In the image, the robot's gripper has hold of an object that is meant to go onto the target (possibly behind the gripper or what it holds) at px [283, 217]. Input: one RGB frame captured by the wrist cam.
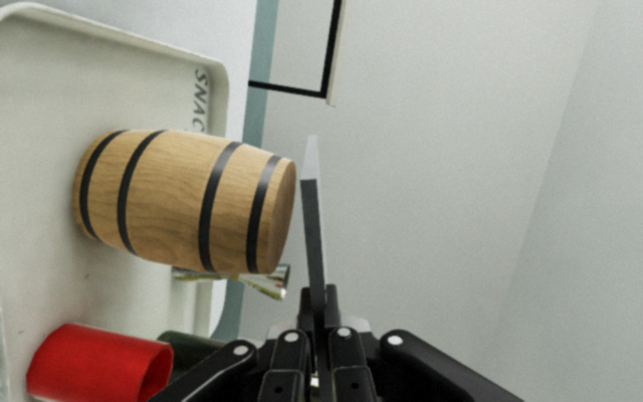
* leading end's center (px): (314, 261)
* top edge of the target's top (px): (294, 161)
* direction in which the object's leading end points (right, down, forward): [-1.00, 0.07, 0.01]
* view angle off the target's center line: 80°
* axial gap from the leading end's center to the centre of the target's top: 27.8 mm
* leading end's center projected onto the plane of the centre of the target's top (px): (272, 252)

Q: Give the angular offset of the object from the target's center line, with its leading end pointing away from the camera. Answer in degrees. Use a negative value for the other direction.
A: -2

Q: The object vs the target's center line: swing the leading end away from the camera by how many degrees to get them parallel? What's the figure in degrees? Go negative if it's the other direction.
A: 2

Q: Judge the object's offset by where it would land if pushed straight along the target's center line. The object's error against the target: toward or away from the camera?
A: Toward

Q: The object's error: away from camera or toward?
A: Toward the camera.

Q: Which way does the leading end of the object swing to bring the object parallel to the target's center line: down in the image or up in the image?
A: up

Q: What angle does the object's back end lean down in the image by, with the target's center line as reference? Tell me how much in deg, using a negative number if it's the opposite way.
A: -15

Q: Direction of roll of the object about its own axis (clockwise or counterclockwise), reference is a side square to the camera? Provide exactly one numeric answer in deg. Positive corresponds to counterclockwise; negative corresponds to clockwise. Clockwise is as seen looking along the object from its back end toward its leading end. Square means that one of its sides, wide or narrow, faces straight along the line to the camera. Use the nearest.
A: 27
